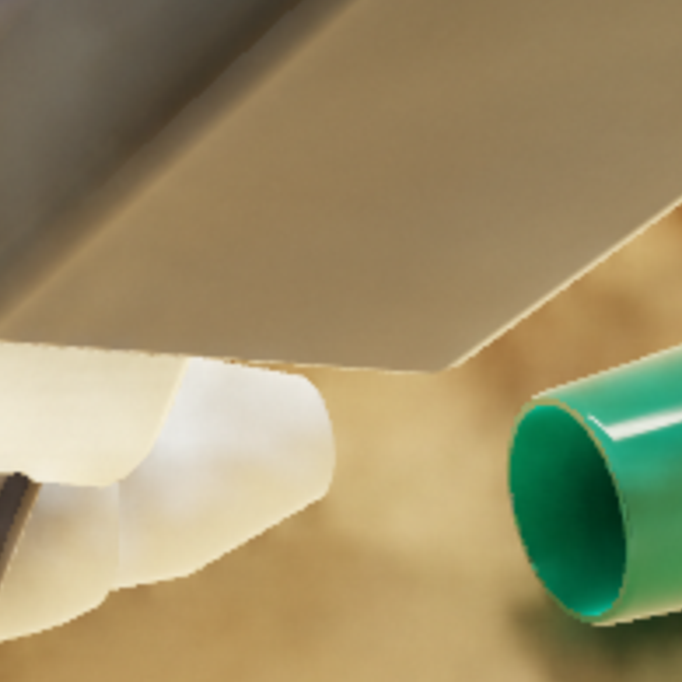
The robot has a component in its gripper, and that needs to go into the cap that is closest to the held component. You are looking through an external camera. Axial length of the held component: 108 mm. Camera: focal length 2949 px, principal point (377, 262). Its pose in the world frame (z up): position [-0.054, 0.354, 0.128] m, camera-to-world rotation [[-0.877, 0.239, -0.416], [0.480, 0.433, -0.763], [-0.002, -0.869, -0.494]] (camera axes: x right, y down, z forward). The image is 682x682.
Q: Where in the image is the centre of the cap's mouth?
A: (566, 510)
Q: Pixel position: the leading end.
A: (305, 437)
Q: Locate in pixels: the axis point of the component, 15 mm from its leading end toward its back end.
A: (90, 475)
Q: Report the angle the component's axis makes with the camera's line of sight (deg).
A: 64 degrees
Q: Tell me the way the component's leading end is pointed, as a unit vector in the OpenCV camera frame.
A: [0.88, -0.13, 0.46]
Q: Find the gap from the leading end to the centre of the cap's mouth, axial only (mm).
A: 18.1 mm
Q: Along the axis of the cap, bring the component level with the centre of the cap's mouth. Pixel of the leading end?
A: (544, 377)
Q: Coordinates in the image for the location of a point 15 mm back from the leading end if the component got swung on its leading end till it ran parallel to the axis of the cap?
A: (91, 490)
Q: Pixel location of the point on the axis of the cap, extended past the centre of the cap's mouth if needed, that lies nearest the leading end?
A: (330, 575)
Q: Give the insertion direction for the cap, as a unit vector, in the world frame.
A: [-1.00, 0.00, -0.05]
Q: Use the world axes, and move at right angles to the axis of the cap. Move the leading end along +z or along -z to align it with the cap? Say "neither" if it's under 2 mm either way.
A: -z
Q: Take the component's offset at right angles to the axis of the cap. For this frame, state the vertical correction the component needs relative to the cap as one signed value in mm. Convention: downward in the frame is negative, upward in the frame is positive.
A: -9.0 mm
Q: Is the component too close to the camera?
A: Yes.
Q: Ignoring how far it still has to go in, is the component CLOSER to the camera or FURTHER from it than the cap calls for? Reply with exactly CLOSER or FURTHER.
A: CLOSER
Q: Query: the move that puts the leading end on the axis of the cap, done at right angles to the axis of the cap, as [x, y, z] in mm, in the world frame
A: [0.4, 3.9, -8.2]
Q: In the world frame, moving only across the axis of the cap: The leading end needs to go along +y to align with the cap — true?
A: Yes
